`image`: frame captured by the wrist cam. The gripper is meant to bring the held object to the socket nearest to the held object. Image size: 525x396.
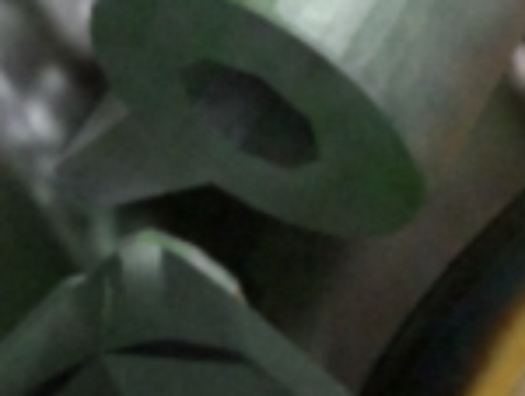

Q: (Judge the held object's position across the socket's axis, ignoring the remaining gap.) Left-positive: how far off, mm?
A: -3.1 mm

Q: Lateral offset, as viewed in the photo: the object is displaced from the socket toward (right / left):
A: Right

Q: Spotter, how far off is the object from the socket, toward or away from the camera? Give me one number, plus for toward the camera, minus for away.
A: +4.4 mm

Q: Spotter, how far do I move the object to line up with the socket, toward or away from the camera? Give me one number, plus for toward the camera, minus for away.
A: -4.4 mm
